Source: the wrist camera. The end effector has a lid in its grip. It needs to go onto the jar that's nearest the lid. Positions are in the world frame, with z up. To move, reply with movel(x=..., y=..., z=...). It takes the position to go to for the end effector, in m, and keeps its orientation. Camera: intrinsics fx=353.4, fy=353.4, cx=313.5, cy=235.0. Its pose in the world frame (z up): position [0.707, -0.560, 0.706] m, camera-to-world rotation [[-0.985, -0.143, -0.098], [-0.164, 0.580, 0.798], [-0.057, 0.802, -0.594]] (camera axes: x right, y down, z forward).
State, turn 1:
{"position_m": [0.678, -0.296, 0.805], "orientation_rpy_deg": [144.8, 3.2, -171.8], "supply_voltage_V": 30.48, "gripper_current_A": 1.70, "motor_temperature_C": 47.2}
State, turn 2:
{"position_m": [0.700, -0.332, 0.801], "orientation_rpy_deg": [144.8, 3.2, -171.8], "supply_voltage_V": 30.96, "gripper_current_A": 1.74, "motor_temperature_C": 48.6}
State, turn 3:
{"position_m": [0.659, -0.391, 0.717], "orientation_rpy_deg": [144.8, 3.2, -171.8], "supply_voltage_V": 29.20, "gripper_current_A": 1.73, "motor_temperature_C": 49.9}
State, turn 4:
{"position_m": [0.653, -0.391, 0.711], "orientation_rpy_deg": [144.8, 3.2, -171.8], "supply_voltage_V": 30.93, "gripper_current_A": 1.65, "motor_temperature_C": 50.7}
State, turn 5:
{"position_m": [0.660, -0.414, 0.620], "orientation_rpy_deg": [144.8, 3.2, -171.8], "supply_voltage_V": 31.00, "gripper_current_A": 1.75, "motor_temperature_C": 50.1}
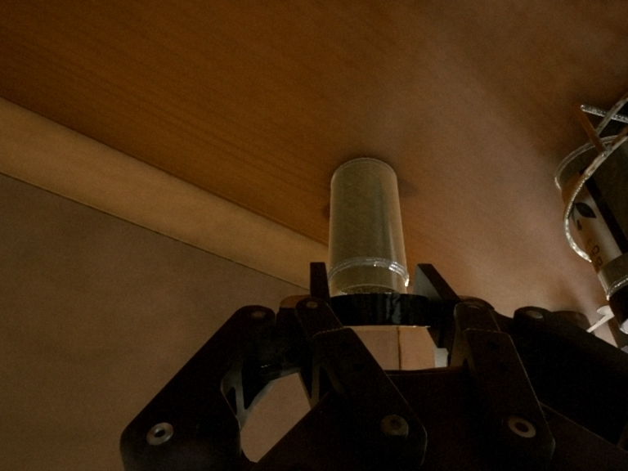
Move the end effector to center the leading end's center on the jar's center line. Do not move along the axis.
movel(x=0.655, y=-0.388, z=0.620)
